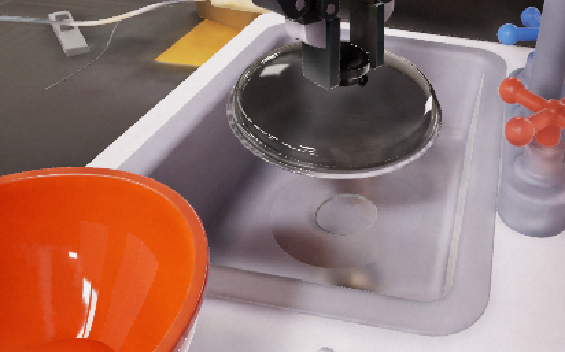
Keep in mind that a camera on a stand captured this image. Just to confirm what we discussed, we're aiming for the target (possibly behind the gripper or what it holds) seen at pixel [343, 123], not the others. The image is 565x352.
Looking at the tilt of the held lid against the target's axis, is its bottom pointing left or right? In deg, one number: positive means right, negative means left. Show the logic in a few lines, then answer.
Bottom at (338, 107)
30 mm back along its center line: (342, 63)
If it were straight, that would be at (338, 61)
The difference has a component of 4.1 px right
At about 1.84 px/mm, that's 4.1 / 1.84 = 2.2 mm
Its back end leans asin(2.2 / 30) = 4° that way, so its bottom points left
=> -4
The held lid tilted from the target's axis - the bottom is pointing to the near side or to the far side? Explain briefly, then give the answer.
If it were straight, the held lid would be seen about 58° from end-on
It's seen about 53° from end-on
Its back end leans 58 - 53 = 5° to the near side, so its bottom points to the far side
=> Far side
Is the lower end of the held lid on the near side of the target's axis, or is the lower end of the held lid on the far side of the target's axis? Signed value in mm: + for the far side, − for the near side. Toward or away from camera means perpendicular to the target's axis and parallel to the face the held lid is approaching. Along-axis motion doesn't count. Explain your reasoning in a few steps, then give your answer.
Bottom at (338, 107), target at (343, 123)
Gap along the axis ≈ 10.4 mm
Pushed straight in, it lands at (338, 121)
Its miss has a component of 1.3 px to the far side
Scale that way ≈ 0.95 px/mm
Offset = 1.3 / 0.95 = 1.4 mm
=> +1.4
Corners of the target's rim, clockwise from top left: (287, 29), (489, 57), (455, 306), (81, 240)
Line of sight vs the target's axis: 56 degrees
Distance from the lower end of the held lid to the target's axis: 3.1 mm
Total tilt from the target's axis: 6 degrees
